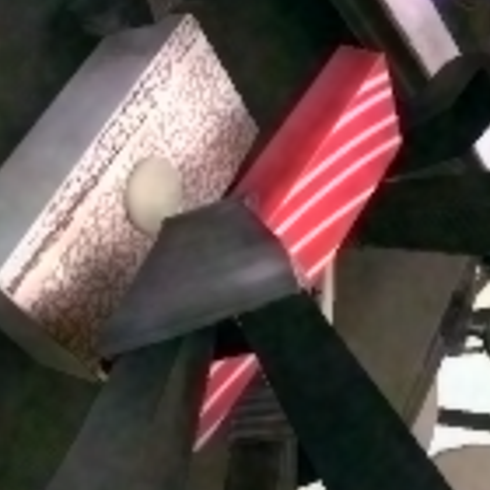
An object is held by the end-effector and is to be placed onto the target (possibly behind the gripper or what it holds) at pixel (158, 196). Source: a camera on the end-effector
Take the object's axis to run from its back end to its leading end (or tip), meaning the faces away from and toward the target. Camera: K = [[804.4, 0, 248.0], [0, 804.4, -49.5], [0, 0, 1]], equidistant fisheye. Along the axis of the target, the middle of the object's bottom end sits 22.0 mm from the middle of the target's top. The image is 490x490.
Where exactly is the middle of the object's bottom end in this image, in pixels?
(254, 230)
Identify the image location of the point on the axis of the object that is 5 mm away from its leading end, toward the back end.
(277, 238)
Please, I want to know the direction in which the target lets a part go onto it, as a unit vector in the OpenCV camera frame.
[-0.81, 0.11, 0.57]
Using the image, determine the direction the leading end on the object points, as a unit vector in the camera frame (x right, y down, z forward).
[-0.81, -0.10, 0.58]
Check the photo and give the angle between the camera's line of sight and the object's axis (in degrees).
60
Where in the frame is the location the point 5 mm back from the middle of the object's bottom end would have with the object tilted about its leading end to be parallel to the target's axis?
(277, 232)
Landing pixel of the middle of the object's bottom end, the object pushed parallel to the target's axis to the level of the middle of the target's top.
(160, 218)
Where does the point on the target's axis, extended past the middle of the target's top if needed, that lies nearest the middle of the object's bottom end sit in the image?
(252, 205)
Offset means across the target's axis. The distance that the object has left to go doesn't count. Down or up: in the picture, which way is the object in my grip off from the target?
down
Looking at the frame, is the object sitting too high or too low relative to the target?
Too low
